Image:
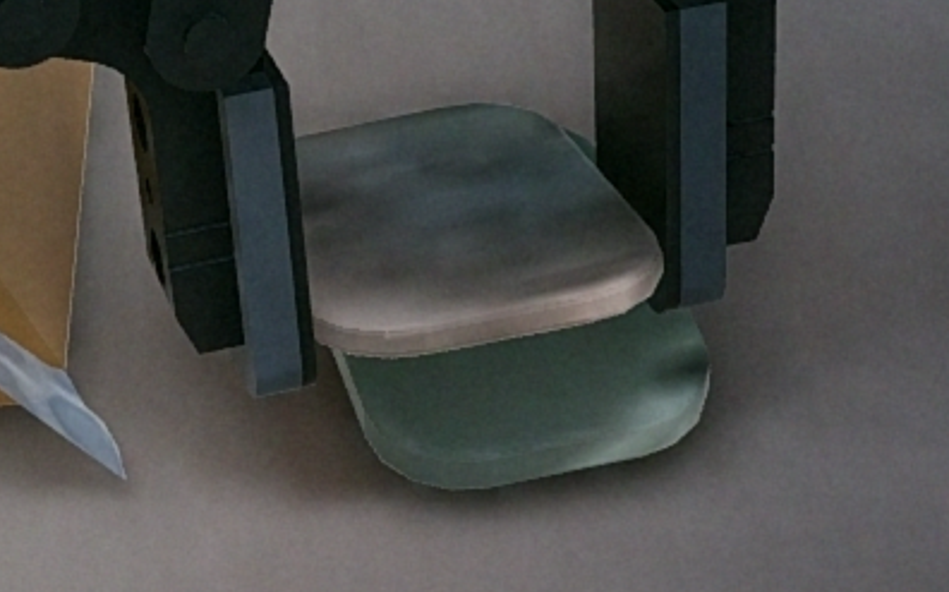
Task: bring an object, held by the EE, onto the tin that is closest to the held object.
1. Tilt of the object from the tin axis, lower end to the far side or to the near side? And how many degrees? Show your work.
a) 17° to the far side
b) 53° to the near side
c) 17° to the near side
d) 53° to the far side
If it were straight, the object would be seen about 47° from end-on
It's seen about 64° from end-on
Its rear end leans 64 - 47 = 17° to the far side, so its lower end points to the near side
So: c
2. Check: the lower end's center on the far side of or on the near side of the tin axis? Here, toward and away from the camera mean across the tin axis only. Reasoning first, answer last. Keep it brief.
Lower end at (438, 237), tin at (491, 276)
Gap along the axis ≈ 10.5 mm
Pushed straight on, it lands at (438, 305)
Its miss has a component of 29.6 px to the near side
Scale that way ≈ 6.11 px/mm
Offset = 29.6 / 6.11 = 4.8 mm
So: Near side
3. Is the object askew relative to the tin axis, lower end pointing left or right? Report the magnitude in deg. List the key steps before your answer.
Lower end at (438, 237)
10 mm back along its center line: (431, 156)
If it were straight, that would be at (439, 170)
The difference has a component of 7.9 px left
At about 9.2 px/mm, that's 7.9 / 9.2 = 0.9 mm
Its rear end leans asin(0.9 / 10) = 5° that way, so its lower end points right
So: 5° right
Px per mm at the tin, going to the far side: 6.1
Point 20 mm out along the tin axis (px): (495, 145)
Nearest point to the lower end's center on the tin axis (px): (493, 209)
